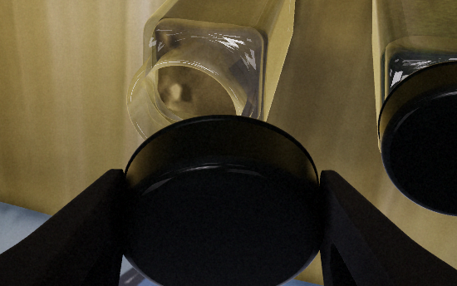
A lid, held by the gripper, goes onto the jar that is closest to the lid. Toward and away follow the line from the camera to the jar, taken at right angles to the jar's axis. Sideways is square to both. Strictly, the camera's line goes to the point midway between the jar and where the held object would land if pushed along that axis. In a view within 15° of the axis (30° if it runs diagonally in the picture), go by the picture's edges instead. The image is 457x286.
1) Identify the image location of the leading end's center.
(221, 188)
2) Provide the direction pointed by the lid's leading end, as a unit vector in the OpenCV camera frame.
[-0.02, -0.51, 0.86]
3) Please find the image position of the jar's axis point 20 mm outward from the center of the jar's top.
(160, 156)
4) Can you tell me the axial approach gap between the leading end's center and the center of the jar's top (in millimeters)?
34
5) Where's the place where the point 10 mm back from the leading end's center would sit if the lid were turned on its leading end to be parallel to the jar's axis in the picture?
(209, 221)
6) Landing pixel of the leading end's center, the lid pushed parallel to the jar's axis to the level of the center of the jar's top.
(251, 107)
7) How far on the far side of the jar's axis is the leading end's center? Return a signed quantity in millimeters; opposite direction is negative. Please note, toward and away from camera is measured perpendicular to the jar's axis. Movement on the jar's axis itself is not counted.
-12
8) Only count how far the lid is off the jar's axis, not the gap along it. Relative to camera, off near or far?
Near
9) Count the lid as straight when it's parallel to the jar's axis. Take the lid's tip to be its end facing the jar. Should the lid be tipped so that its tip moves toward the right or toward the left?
Its tip should move toward the right.
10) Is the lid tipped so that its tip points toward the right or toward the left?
Its tip points toward the left.
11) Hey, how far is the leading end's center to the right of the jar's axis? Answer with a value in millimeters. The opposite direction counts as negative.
17
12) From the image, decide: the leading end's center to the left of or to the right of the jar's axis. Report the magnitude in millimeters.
17 mm right
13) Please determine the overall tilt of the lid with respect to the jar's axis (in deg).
15
